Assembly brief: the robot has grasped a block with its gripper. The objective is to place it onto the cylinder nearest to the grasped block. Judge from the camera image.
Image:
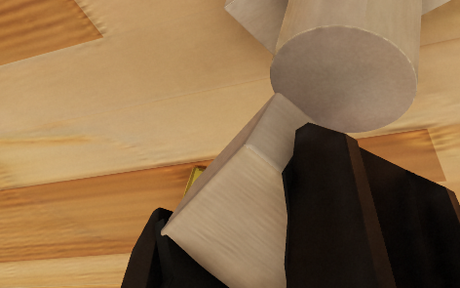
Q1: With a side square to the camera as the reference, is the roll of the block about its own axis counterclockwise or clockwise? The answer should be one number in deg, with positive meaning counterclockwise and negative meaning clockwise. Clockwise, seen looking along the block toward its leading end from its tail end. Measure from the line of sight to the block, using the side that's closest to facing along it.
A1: -17

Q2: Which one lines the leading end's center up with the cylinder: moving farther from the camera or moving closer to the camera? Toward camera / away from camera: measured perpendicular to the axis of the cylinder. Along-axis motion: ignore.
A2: closer

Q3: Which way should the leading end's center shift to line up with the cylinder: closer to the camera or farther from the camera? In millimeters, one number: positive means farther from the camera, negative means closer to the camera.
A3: -2.3

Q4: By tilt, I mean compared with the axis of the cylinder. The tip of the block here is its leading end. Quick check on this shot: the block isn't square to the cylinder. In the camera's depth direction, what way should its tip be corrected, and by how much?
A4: Toward the camera, 11°

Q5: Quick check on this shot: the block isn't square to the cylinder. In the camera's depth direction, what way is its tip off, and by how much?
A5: Away from the camera, 11°

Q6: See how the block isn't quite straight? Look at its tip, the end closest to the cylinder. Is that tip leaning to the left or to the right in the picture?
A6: Right

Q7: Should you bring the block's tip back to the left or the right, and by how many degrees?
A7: The left, 11°

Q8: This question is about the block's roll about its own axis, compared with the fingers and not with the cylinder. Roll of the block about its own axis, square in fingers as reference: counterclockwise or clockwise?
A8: counterclockwise

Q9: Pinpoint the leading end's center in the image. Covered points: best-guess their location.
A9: x=300, y=193

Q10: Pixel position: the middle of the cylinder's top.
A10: x=341, y=84

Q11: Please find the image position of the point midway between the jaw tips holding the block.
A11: x=273, y=200

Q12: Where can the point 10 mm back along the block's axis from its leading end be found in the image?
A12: x=280, y=233

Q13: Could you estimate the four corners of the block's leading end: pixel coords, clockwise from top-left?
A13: x=278, y=87, x=424, y=208, x=318, y=277, x=194, y=180

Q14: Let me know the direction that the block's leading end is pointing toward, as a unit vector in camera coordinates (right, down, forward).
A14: [0.35, -0.58, 0.73]

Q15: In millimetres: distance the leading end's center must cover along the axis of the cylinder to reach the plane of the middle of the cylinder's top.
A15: 25.8 mm

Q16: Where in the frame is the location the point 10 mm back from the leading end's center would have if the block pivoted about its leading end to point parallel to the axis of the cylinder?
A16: x=291, y=242

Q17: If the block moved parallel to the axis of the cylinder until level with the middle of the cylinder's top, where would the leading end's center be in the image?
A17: x=321, y=89

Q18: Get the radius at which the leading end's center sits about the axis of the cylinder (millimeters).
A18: 4.5
